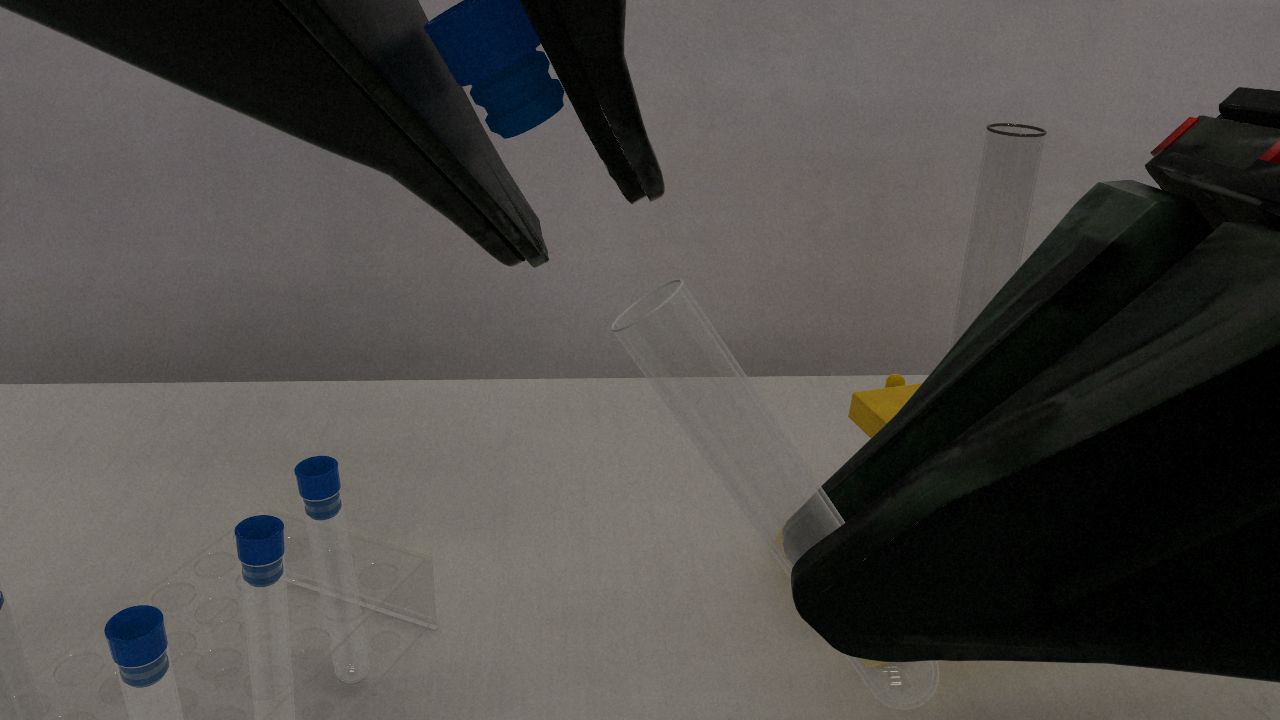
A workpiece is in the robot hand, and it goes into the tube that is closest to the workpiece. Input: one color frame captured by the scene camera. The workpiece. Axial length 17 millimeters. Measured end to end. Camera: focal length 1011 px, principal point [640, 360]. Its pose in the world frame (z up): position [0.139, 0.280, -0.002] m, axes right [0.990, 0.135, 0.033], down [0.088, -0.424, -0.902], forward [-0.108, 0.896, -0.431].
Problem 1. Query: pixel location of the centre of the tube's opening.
[646, 304]
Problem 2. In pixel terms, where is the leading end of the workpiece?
[533, 120]
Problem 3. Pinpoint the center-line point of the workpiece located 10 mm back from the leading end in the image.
[494, 50]
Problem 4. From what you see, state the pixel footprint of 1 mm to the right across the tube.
7.2
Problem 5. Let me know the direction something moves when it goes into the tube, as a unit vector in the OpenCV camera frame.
[0.56, 0.79, 0.24]
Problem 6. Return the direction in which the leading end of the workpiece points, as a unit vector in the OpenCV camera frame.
[0.44, 0.79, 0.42]
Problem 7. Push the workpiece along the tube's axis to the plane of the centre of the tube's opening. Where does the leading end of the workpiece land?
[655, 298]
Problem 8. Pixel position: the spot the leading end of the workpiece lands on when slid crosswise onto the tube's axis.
[523, 127]
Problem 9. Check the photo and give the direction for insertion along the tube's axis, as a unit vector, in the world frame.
[0.60, -0.04, -0.80]
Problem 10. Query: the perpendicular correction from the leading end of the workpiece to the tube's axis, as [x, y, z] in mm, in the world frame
[-1.3, -0.2, -0.9]
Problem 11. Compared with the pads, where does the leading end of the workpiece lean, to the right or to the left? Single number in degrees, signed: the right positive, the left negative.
0
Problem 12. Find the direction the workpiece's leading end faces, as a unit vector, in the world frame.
[0.46, 0.10, -0.88]
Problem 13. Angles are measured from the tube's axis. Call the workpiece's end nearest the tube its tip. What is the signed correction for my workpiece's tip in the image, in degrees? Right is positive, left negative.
6°
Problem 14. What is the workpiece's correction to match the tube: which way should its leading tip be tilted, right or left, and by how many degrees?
Right, 6 degrees
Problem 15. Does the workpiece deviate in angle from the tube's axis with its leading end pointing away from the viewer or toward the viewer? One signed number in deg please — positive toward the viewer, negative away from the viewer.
-11
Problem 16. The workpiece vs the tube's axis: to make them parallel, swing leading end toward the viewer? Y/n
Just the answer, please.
yes
